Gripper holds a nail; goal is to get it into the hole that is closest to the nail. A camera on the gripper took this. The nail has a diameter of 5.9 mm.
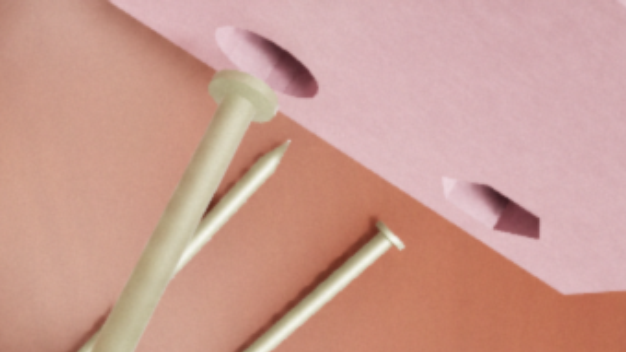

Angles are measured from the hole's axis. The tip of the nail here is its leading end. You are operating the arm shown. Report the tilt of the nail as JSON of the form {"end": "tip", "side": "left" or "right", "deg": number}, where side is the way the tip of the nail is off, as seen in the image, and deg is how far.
{"end": "tip", "side": "left", "deg": 4}
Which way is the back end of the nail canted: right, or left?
It's canted right.
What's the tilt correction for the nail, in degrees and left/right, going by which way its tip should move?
4° right
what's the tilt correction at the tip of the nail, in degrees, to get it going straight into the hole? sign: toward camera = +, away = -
+10°
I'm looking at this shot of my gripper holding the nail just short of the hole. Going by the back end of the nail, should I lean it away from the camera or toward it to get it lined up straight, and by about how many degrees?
Away from the camera, 10°
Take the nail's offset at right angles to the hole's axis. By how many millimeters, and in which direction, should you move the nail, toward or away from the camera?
1.9 mm away from the camera
